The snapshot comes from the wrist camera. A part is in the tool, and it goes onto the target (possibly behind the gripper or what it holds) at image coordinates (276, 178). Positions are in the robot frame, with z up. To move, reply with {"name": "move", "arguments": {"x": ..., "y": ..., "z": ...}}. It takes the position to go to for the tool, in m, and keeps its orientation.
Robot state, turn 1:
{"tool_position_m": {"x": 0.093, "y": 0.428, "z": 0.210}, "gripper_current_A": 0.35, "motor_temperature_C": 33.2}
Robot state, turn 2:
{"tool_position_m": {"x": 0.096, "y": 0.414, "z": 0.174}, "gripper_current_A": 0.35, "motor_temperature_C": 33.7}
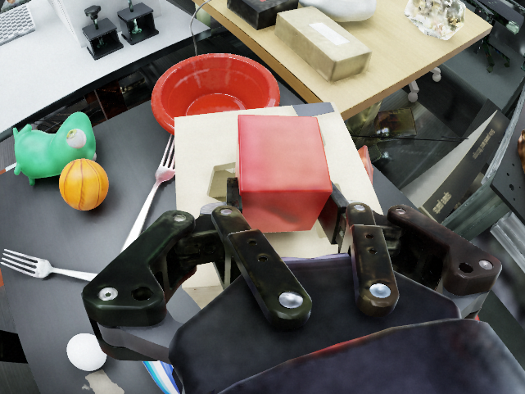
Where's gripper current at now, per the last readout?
0.35 A
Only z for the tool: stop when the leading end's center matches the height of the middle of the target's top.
{"name": "move", "arguments": {"x": 0.096, "y": 0.414, "z": 0.160}}
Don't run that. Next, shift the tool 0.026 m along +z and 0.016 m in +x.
{"name": "move", "arguments": {"x": 0.112, "y": 0.414, "z": 0.200}}
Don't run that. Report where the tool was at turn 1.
{"x": 0.093, "y": 0.428, "z": 0.210}
